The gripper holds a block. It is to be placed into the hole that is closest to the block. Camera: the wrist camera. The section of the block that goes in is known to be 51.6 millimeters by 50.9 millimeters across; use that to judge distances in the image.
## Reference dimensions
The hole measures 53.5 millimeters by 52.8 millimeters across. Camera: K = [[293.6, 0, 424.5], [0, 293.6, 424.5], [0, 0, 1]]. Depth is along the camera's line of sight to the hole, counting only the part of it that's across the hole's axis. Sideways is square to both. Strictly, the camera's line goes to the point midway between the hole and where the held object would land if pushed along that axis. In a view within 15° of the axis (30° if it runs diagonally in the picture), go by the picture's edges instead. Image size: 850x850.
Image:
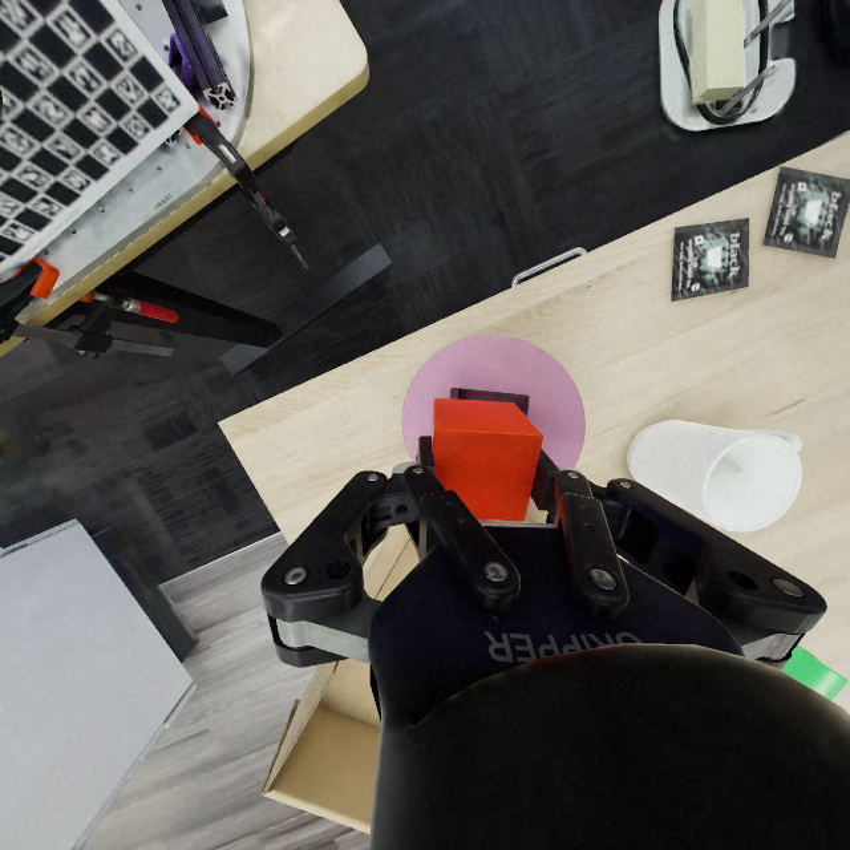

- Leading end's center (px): (469, 436)
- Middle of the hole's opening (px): (484, 428)
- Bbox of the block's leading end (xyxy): [428, 397, 515, 472]
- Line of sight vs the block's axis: 24.8°
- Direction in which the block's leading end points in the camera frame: [0.03, -0.37, 0.93]
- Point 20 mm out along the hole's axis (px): (480, 436)
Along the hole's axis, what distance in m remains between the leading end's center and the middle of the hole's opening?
Hard to tell from this far: roughly 0.0000 to 0.0170 m. A closer look would help.
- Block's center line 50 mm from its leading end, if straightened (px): (451, 462)
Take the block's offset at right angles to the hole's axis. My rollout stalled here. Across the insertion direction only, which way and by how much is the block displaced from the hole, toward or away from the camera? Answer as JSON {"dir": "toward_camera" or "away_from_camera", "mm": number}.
{"dir": "away_from_camera", "mm": 5.5}
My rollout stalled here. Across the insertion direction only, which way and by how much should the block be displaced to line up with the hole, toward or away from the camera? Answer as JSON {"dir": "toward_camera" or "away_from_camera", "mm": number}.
{"dir": "toward_camera", "mm": 5.5}
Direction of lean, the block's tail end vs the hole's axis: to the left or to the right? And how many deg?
Right, 18.5°
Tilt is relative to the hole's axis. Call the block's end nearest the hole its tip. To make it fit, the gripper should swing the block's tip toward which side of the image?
Right
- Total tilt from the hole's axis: 18.5°
